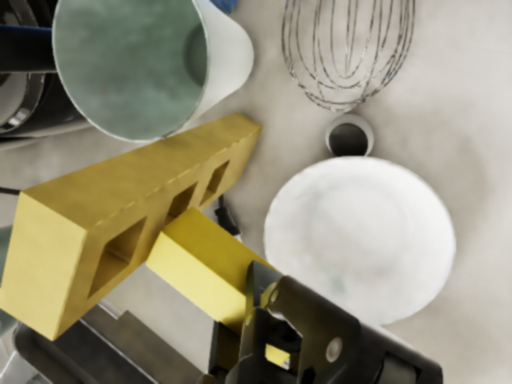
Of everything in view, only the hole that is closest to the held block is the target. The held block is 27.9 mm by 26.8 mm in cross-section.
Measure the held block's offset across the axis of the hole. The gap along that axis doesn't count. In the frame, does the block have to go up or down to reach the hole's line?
It has to go up in the frame.

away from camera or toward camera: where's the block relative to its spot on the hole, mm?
toward camera, 4.6 mm

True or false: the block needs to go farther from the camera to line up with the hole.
True

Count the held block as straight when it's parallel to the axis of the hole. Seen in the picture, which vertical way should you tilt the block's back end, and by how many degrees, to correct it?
Up, 7°

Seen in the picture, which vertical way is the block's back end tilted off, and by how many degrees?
Down, 7°
